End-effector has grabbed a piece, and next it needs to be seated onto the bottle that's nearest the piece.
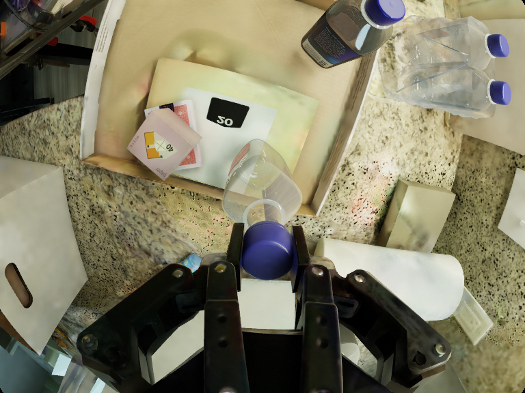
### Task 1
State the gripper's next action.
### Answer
Swing the piece's tail end 4° to the right, pivoting on its leading end. Shift the piece 5 mm further from the camera. Then push it straight on.
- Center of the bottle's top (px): (265, 232)
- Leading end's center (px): (267, 240)
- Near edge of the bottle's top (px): (263, 217)
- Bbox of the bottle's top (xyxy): [249, 217, 282, 245]
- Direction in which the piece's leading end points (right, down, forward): [0.01, -0.41, 0.91]
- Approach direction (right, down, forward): [-0.05, -0.41, 0.91]
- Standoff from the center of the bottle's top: 17 mm
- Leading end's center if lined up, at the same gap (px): (267, 247)
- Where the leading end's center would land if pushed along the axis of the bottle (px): (265, 225)
